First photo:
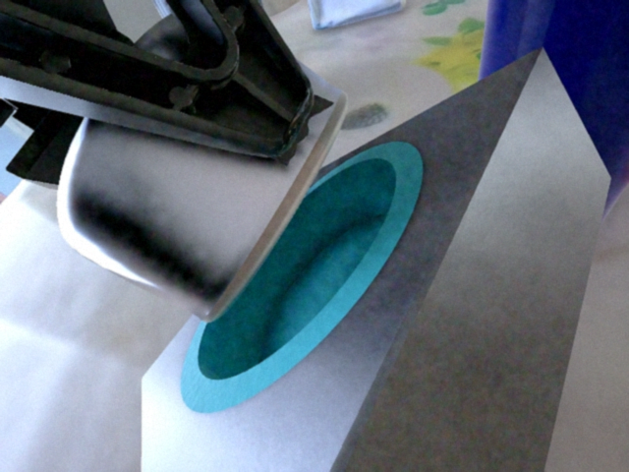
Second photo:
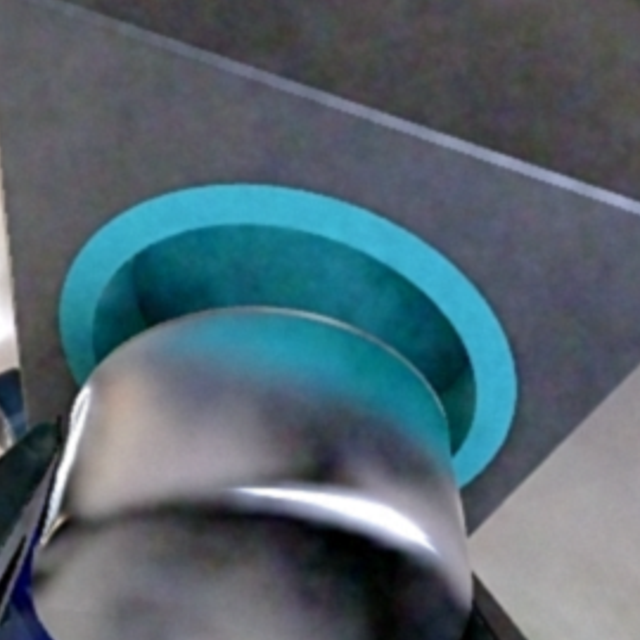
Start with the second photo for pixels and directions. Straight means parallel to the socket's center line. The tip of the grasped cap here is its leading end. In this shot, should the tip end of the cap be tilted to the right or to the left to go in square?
It should be tilted to the right.
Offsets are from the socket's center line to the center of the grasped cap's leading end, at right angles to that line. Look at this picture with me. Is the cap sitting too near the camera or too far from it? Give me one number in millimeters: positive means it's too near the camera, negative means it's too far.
-8.0 mm
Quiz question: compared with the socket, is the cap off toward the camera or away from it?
Away from it
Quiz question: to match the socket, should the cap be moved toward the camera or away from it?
Toward it
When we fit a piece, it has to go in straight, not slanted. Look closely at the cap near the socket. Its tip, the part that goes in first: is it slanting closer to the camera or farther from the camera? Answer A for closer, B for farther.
B
